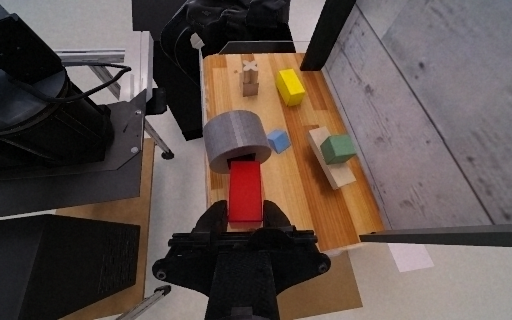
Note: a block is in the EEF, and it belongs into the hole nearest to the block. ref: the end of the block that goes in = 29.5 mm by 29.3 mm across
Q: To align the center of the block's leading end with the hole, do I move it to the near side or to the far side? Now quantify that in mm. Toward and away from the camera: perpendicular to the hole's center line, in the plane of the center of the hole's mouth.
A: Hard to tell from this view: somewhere between 7 mm to the near side and 5 mm to the far side. I'd look again from closer, or from another side.
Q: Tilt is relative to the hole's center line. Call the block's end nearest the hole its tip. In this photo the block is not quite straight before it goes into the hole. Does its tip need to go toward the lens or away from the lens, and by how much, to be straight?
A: Toward the lens, 10°
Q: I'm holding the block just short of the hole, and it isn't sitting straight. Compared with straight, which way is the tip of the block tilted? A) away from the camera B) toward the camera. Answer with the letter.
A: A
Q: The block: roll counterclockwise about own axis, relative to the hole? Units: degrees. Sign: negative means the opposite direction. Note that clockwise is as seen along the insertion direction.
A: 0
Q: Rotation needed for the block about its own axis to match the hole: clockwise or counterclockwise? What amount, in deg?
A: 0 deg
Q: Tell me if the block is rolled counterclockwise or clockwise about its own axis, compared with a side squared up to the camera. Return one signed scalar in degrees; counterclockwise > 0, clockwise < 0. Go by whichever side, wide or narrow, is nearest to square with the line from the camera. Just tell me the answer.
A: 0
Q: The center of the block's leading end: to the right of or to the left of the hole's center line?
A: Right
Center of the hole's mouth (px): (241,161)
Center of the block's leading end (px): (245,167)
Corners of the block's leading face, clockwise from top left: (230,160), (260,160), (258,174), (232,174)
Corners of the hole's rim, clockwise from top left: (226,159), (255,152), (254,163), (228,169)
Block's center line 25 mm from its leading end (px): (245,189)
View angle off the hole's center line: 68 deg
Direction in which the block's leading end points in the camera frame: [-0.03, -0.85, 0.53]
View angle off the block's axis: 61 deg
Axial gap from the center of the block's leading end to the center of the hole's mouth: 7 mm
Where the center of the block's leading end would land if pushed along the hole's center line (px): (244,162)
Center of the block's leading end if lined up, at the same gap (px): (243,167)
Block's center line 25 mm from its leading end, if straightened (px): (251,189)
